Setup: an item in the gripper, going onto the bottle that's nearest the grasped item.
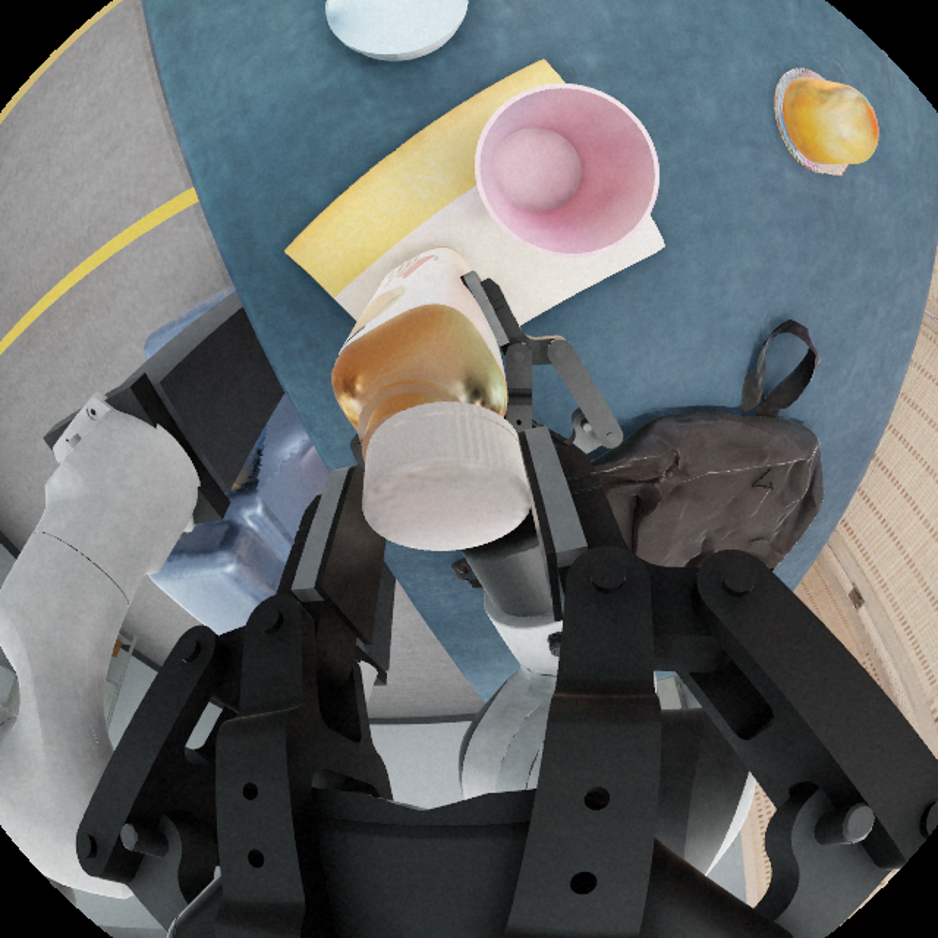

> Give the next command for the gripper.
Tilt the item's back end 4° left and 11° closer to the camera, pivoting on its leading end. Shift the item 8.9 mm left and 15.2 mm farther from the camera. Then push it straight on.
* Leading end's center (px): [444, 457]
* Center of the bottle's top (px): [411, 454]
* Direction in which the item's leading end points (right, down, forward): [-0.09, -0.80, 0.60]
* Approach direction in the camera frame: [-0.04, -0.66, 0.75]
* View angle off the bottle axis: 40°
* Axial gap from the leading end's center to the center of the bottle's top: 18.6 mm
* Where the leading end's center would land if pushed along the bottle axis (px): [444, 415]
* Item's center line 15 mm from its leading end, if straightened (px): [443, 500]
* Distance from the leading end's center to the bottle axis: 17.6 mm
